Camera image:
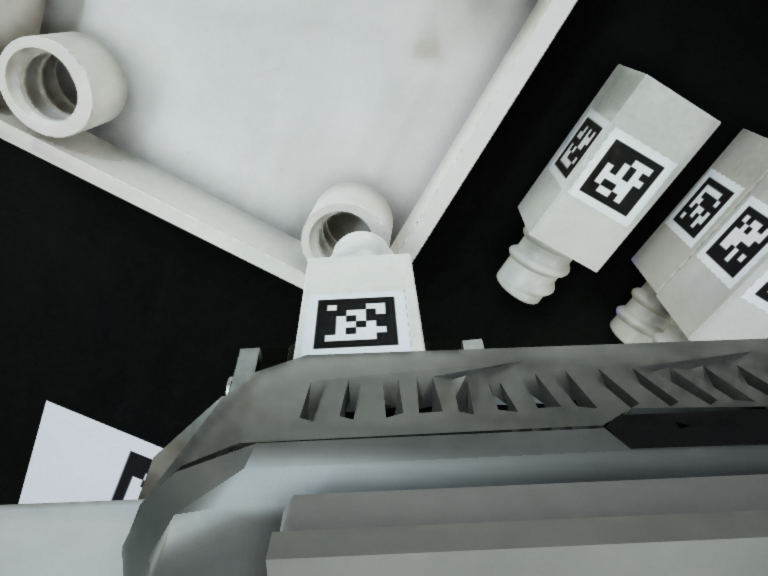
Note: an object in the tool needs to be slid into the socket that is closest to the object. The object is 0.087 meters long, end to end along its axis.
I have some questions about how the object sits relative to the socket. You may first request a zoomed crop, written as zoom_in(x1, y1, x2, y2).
zoom_in(230, 140, 460, 370)
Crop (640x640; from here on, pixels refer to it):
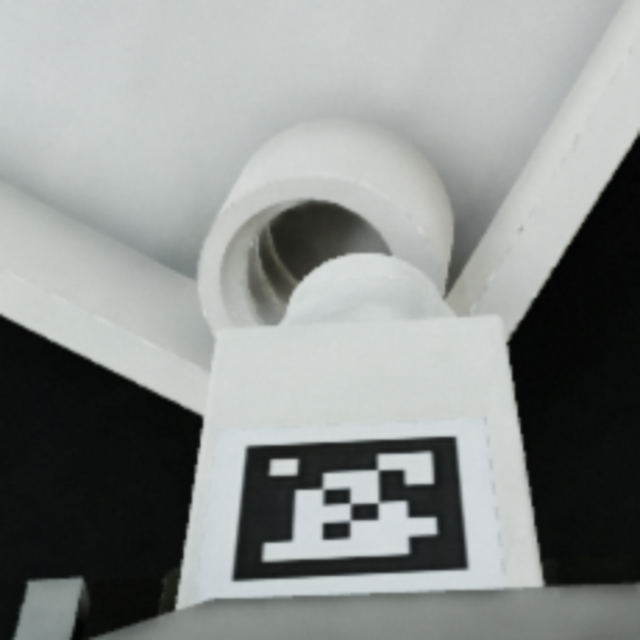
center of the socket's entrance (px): (312, 284)
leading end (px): (366, 320)
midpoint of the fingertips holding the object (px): (370, 616)
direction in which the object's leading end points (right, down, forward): [-0.04, -0.55, 0.83]
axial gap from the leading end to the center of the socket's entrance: 12.0 mm
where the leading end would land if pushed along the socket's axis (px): (376, 283)
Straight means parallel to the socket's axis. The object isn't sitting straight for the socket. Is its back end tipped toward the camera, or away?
Away
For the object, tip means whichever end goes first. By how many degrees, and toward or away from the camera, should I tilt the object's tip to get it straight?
4 degrees, away from the camera.
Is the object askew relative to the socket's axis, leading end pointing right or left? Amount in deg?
left, 8 degrees
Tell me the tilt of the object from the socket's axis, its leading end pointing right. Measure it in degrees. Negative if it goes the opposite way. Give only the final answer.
-8
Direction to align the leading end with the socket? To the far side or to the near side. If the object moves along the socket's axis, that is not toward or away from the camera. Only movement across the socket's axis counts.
far side
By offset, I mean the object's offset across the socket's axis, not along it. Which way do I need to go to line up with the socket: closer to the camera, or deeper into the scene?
Deeper into the scene.
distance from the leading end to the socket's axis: 8.5 mm
